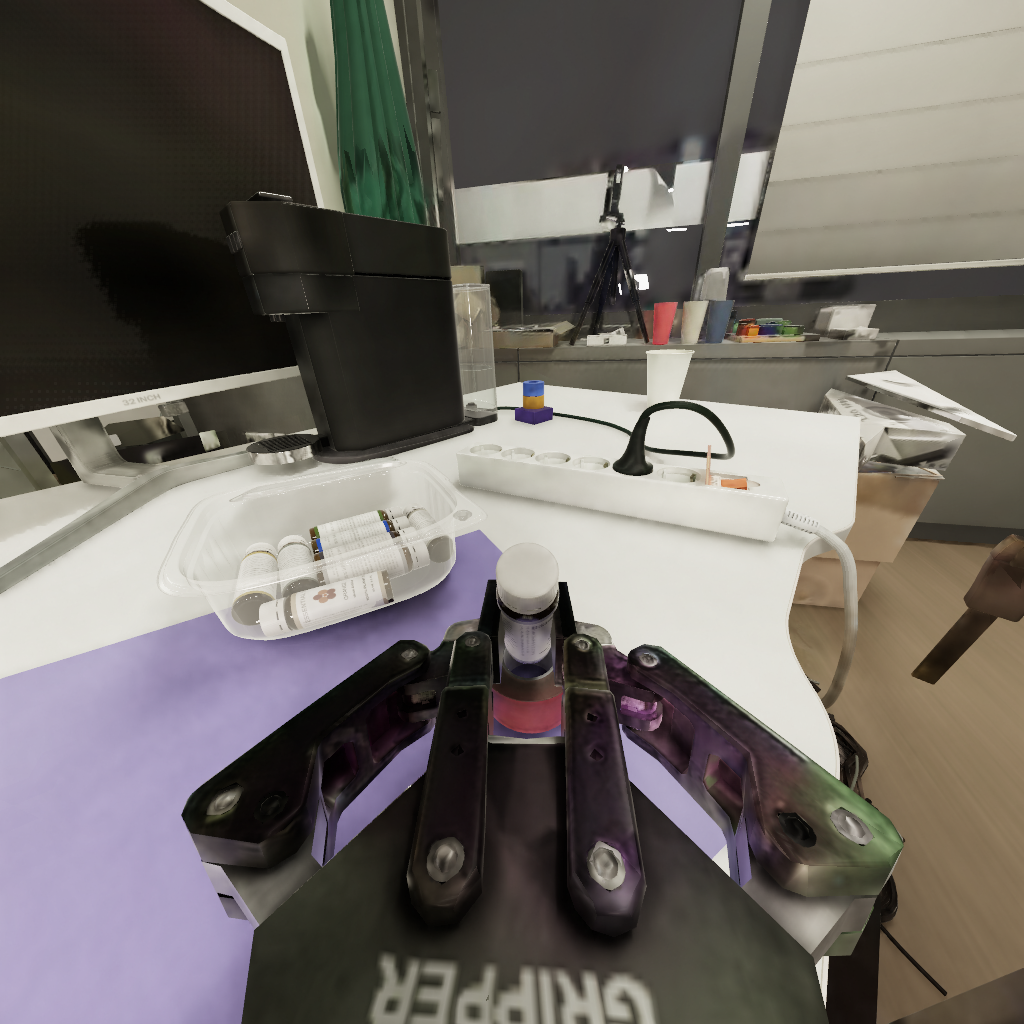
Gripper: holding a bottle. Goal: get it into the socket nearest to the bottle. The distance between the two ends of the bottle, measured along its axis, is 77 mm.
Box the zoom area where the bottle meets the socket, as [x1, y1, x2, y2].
[380, 470, 620, 710]
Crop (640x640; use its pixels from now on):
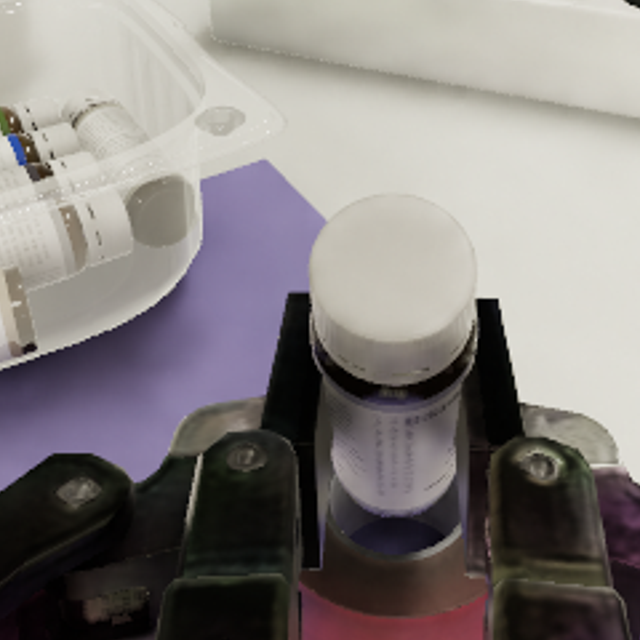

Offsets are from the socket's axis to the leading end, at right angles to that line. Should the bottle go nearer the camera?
Yes

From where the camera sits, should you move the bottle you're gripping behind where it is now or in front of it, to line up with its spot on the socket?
In front

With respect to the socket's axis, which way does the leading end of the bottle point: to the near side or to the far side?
Far side

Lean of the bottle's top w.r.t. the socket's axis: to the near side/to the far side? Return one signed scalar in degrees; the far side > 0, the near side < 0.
-25

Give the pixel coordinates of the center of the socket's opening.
(398, 491)

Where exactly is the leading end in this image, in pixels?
(395, 454)

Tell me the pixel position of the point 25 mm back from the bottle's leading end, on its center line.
(394, 408)

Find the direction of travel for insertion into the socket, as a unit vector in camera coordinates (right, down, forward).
[0.03, 0.88, 0.48]

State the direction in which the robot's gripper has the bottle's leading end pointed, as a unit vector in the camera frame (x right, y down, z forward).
[0.04, 0.60, 0.80]

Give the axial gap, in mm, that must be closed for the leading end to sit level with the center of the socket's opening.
8.1 mm

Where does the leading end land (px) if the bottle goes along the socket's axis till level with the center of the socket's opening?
(395, 484)
